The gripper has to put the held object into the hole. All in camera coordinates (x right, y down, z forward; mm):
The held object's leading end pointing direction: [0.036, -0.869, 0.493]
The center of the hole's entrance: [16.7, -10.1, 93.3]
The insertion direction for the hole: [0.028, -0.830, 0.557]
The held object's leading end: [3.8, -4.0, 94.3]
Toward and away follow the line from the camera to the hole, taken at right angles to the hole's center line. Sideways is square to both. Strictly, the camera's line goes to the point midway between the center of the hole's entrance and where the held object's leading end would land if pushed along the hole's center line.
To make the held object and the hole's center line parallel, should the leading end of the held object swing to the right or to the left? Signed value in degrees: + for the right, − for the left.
-0.9
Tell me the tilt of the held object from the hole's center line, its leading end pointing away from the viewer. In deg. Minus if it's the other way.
-4.2
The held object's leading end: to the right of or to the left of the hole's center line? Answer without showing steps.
left
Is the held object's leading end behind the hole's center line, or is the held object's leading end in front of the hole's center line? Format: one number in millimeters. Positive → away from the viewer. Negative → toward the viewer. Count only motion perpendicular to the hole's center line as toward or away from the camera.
+3
